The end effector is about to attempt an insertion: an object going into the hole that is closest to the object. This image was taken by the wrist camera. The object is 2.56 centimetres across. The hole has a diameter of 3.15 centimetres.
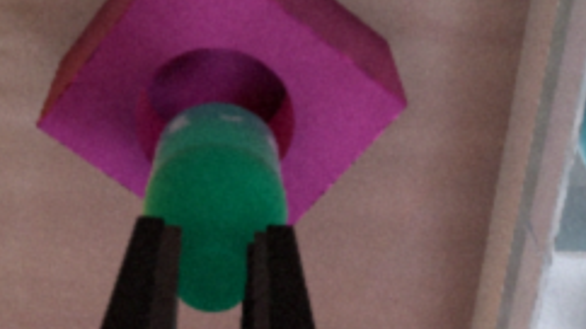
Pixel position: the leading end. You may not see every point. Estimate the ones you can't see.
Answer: (217, 155)
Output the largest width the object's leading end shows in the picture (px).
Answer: 123 px
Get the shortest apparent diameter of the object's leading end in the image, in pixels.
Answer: 105 px
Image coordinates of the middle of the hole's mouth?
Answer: (214, 123)
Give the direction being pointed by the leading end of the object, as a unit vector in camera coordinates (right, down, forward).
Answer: [0.04, -0.57, 0.82]
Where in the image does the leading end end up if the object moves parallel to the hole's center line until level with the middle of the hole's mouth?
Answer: (217, 138)
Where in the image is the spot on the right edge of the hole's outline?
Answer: (294, 126)
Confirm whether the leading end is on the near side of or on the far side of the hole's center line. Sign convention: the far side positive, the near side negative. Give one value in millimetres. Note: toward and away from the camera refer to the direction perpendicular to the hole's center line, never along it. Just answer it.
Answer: 3.1
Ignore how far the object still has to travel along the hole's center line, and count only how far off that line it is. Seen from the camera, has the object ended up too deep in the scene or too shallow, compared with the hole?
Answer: Too deep
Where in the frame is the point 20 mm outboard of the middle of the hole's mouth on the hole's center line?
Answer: (212, 168)
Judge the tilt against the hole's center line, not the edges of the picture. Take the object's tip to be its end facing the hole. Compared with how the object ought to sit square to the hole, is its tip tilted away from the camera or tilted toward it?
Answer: Toward it
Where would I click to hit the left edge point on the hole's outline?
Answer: (134, 120)
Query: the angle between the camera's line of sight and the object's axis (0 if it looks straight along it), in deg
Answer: 30°
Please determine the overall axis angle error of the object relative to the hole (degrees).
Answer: 4°
